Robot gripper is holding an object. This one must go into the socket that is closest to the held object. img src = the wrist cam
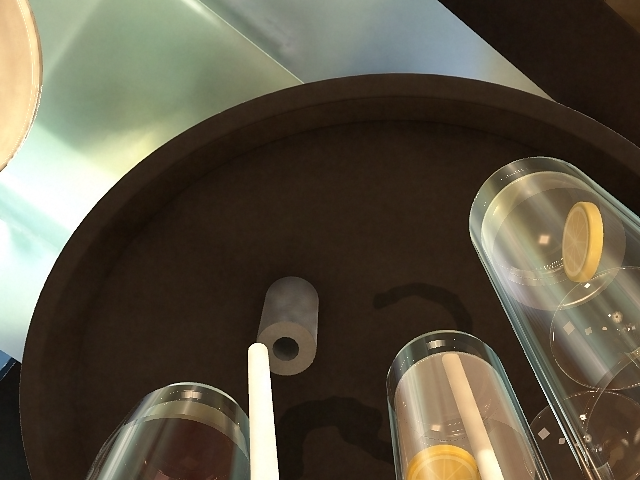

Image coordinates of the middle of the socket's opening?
[285, 349]
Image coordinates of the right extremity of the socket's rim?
[299, 351]
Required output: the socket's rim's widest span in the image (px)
27 px
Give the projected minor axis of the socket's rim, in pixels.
24 px
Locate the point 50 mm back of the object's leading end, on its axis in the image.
[261, 411]
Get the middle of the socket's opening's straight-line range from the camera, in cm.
31.0 cm
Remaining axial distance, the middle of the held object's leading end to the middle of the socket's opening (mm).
8.2 mm
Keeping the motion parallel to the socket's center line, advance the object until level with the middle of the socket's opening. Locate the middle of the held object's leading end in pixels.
[259, 342]
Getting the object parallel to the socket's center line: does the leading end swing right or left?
right
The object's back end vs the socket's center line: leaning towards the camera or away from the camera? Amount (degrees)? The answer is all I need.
towards, 6°
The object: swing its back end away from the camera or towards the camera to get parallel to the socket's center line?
away
